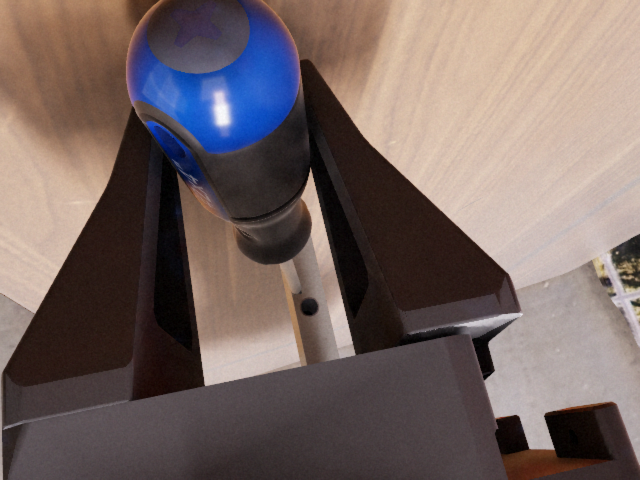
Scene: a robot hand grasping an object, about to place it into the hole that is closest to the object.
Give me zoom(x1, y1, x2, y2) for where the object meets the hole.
zoom(230, 230, 330, 330)
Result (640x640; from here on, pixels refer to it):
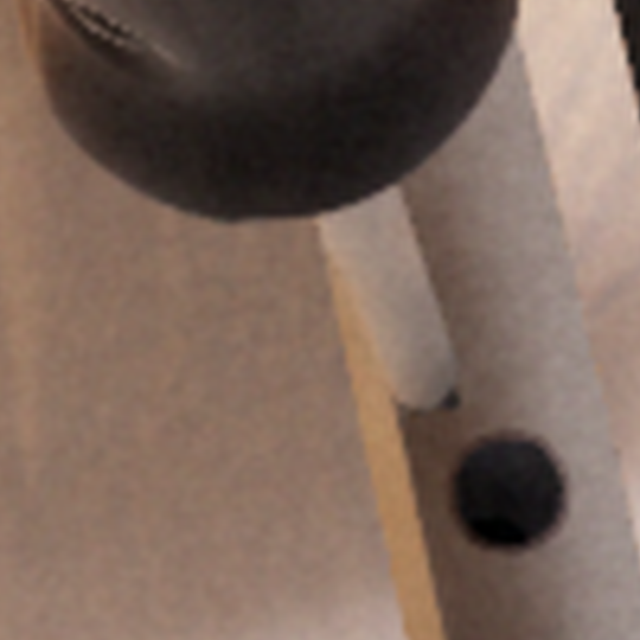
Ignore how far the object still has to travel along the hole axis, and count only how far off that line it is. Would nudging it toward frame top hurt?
Yes
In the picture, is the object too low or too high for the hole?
It's too high in the picture.
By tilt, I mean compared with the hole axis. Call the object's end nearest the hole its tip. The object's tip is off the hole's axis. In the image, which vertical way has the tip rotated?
Up
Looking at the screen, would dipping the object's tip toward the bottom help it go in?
Yes
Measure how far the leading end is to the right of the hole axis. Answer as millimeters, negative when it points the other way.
-7.2
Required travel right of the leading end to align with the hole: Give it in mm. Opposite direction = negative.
7.2
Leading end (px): [431, 399]
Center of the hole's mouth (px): [509, 491]
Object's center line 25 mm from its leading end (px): [406, 330]
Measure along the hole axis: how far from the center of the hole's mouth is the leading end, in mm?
Unclear from nearly end-on: roughly 0 to 29 mm. A look from the side would help.
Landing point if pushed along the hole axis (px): [426, 427]
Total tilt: 7 deg
